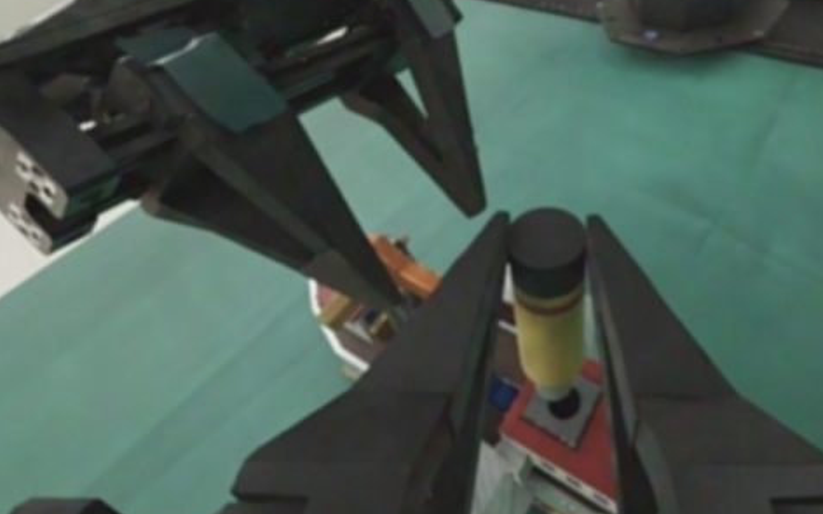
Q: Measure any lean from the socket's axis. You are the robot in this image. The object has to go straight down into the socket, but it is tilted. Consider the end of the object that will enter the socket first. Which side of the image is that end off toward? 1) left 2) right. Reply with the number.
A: 1
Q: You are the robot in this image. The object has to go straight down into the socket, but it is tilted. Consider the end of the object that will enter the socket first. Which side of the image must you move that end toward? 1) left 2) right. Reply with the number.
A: 2
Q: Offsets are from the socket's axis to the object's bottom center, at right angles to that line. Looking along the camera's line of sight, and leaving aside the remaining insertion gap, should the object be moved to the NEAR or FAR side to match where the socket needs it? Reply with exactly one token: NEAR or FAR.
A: FAR
